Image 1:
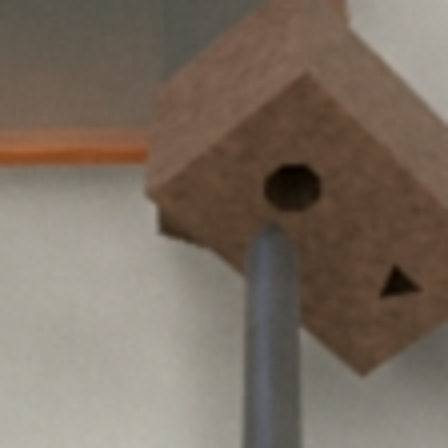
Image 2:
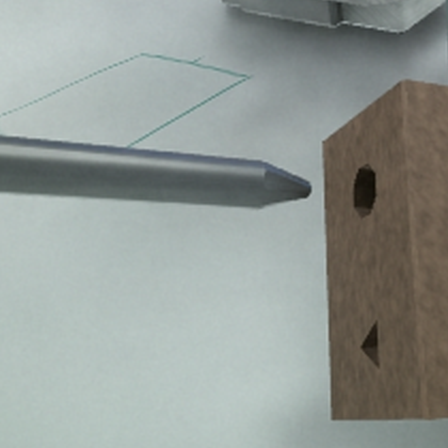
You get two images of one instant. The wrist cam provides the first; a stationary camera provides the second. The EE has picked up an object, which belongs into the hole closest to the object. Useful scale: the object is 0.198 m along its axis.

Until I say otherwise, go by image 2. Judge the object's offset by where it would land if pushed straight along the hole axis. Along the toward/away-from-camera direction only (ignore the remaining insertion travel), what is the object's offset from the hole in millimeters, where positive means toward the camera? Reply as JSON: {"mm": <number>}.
{"mm": -3.2}
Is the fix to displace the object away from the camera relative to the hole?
No
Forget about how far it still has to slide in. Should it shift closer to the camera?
Yes
